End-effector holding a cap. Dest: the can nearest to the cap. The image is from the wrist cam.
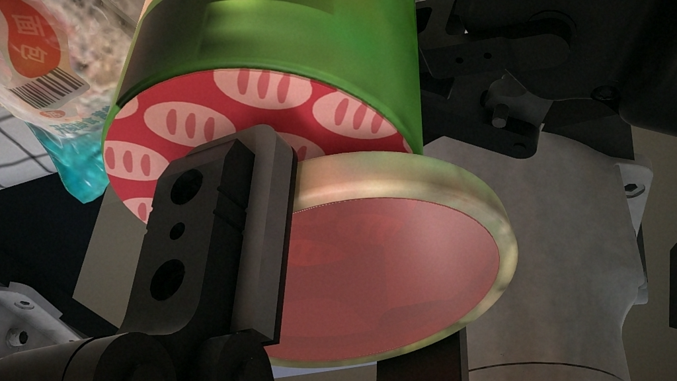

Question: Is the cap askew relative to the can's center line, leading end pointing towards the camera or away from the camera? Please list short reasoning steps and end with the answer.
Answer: Leading end at (346, 261)
10 mm back along its center line: (353, 301)
If it were straight, that would be at (344, 303)
The difference has a component of 1.4 px towards the camera
At about 2.25 px/mm, that's 1.4 / 2.25 = 0.6 mm
Its back end leans asin(0.6 / 10) = 3° that way, so its leading end points away from the camera
Answer: Away
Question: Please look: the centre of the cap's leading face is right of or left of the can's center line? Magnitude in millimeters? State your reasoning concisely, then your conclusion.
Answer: Leading end at (346, 261), can at (263, 187)
Gap along the axis ≈ 9.6 mm
Pushed straight on, it lands at (348, 225)
Its miss has a component of 87.6 px right
Scale that way ≈ 4.58 px/mm
Offset = 87.6 / 4.58 = 19.1 mm
Answer: Right, 19.1 mm
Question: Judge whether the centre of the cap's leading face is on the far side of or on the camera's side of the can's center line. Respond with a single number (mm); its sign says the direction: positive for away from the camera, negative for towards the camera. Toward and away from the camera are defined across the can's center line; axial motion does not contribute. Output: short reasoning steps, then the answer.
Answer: Leading end at (346, 261), can at (263, 187)
Gap along the axis ≈ 9.6 mm
Pushed straight on, it lands at (348, 225)
Its miss has a component of 29.9 px away from the camera
Scale that way ≈ 2.63 px/mm
Offset = 29.9 / 2.63 = 11.4 mm
Answer: 11.4
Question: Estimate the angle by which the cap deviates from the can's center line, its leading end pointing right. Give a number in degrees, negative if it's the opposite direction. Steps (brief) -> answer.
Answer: Leading end at (346, 261)
10 mm back along its center line: (353, 301)
If it were straight, that would be at (344, 303)
The difference has a component of 8.6 px right
At about 4.79 px/mm, that's 8.6 / 4.79 = 1.8 mm
Its back end leans asin(1.8 / 10) = 10° that way, so its leading end points left
Answer: -10
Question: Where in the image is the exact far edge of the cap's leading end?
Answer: (334, 338)
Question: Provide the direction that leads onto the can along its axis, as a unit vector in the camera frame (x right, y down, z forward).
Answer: [0.04, -0.80, 0.60]
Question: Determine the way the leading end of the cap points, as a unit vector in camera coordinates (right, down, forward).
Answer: [-0.14, -0.77, 0.63]
